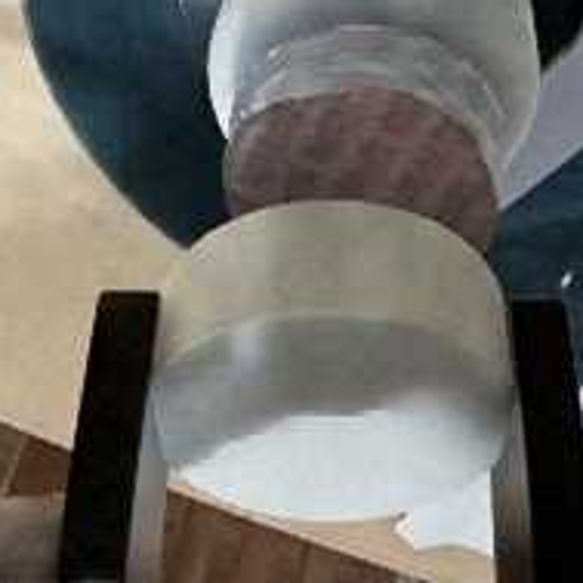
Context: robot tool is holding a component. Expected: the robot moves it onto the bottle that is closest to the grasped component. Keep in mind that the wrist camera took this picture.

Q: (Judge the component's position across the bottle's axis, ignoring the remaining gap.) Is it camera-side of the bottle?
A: No.
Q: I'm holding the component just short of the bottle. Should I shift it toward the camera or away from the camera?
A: I should shift it toward the camera.
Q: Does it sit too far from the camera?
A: Yes.
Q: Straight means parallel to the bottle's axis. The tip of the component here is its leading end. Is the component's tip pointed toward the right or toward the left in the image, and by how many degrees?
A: Toward the left, 5.6°
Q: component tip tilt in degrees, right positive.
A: -5.6
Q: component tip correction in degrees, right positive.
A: 5.6
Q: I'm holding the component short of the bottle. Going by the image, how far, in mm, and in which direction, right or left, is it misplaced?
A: 1.8 mm, left
